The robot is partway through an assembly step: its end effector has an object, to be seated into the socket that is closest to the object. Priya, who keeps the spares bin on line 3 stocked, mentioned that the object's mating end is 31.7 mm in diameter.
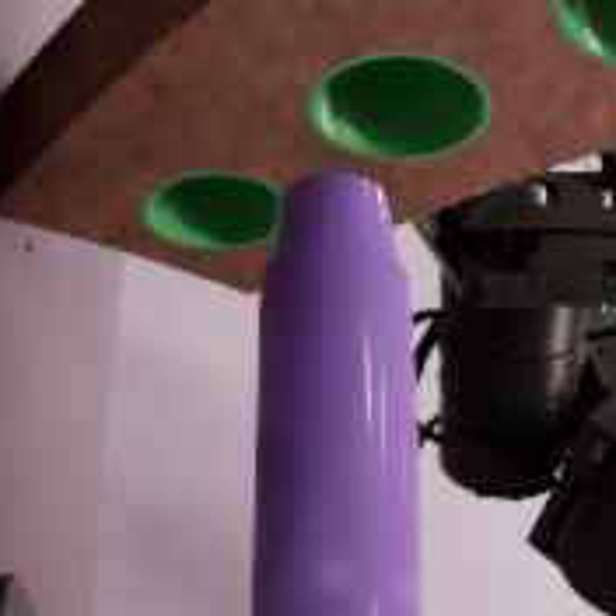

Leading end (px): (333, 200)
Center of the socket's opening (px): (399, 110)
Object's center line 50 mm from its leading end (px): (336, 390)
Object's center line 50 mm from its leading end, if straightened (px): (340, 392)
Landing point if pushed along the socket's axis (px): (329, 132)

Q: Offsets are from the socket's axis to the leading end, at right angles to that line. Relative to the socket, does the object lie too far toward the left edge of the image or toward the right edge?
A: It lies too far toward the left edge.

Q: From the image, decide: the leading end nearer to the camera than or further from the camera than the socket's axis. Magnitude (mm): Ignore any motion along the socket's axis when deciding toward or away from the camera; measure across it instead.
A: Further, 8.0 mm
